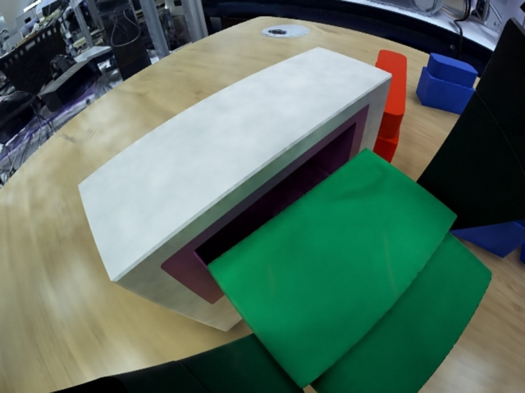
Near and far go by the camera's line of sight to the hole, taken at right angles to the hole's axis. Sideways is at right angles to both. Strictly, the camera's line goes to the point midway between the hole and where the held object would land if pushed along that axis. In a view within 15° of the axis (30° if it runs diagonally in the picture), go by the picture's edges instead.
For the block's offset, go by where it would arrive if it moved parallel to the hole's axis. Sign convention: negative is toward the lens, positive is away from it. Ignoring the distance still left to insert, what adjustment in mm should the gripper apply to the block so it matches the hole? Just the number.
-2.7
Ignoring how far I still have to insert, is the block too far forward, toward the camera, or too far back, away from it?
It's too far back.
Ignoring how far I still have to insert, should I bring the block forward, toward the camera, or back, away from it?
I should bring it forward.
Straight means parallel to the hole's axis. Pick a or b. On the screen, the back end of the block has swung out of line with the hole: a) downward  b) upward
a
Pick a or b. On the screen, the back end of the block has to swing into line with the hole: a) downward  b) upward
b
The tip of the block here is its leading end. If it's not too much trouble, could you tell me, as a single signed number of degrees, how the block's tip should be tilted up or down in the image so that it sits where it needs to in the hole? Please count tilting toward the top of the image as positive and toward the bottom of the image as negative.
-4°
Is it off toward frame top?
No
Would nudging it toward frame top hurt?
No
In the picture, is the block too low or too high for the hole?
It's too low in the picture.
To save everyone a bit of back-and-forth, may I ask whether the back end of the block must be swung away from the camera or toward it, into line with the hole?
Away
